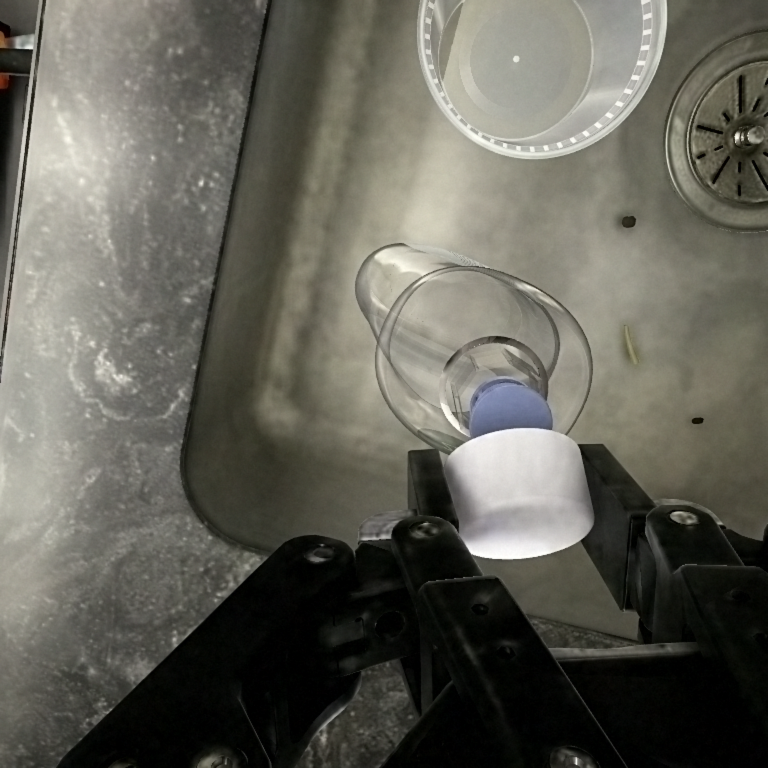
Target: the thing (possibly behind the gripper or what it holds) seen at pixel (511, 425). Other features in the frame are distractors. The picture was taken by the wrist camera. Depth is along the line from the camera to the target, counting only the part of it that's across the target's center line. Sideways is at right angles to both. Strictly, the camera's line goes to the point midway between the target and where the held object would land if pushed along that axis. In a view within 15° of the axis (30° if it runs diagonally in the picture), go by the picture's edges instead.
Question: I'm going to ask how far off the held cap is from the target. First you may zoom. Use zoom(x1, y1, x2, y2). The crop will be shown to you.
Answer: zoom(390, 350, 610, 570)
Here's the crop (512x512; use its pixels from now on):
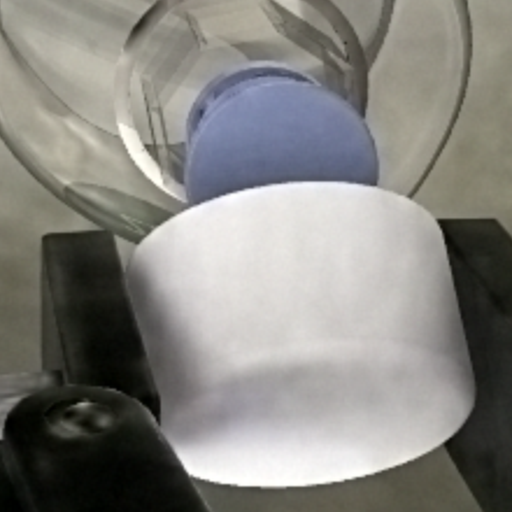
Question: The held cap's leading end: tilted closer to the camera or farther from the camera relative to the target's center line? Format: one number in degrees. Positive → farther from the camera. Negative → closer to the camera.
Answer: -38
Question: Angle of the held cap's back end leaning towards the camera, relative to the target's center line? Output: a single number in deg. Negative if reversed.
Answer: -38
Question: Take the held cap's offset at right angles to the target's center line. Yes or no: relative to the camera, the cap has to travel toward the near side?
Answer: Yes
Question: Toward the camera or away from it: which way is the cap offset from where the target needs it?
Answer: Away
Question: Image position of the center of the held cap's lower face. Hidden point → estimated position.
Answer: (281, 264)
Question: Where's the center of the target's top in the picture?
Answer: (282, 175)
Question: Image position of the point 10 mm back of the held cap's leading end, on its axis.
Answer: (297, 354)
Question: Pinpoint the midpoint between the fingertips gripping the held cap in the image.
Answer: (276, 306)
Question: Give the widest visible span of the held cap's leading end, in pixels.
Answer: 322
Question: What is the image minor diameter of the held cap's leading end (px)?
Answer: 150
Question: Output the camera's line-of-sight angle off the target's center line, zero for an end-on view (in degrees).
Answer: 20
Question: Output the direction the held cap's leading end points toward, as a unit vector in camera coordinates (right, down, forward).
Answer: [-0.05, -0.81, 0.58]
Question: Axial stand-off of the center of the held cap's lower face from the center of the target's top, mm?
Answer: 10.4 mm
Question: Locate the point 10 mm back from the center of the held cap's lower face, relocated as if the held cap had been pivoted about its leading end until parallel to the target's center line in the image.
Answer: (298, 302)
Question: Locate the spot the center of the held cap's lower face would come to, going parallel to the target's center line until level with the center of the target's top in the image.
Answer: (266, 228)
